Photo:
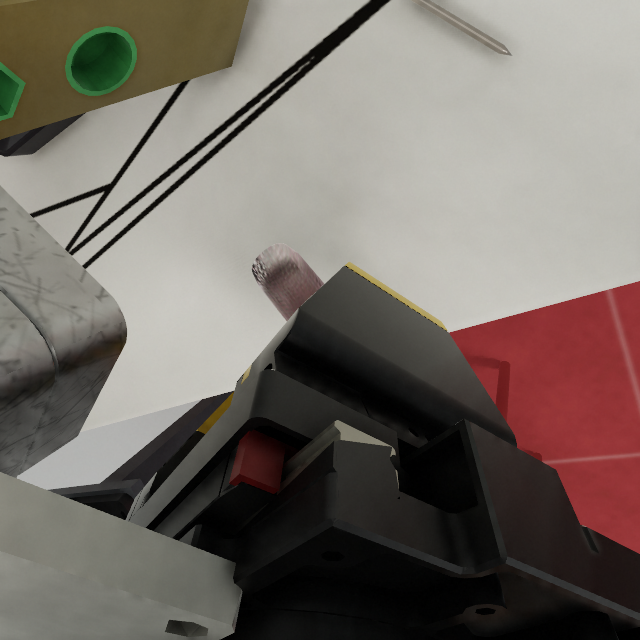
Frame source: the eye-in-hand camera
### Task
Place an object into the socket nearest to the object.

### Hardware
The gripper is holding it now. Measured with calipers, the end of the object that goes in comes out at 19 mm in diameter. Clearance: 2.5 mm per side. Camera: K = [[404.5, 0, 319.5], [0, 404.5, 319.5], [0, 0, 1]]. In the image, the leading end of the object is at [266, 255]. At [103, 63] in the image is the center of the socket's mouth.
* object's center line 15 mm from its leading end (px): [291, 285]
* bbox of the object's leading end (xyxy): [249, 240, 283, 269]
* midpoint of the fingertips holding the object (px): [328, 317]
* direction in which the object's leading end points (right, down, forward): [-0.62, -0.75, 0.21]
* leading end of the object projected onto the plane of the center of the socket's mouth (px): [103, 63]

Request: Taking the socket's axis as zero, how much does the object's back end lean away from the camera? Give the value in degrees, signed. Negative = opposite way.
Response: -14

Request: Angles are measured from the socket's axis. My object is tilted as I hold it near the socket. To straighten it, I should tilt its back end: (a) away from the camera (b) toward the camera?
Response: a

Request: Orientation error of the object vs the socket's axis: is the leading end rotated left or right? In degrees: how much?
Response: right, 1°
